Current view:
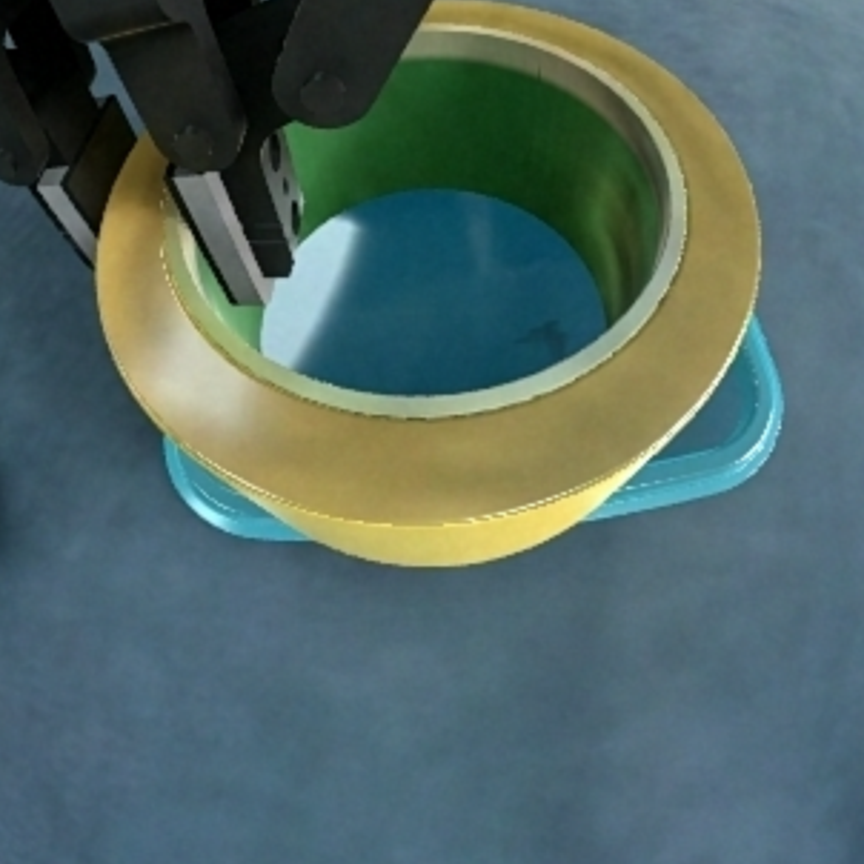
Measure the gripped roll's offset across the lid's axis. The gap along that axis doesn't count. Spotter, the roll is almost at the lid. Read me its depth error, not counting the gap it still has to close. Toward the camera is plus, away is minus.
+12.8 mm
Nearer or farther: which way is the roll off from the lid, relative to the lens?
Nearer
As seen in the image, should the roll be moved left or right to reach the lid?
Right
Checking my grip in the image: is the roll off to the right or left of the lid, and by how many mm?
Left, 8.9 mm
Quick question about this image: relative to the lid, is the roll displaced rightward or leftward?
It's displaced leftward.
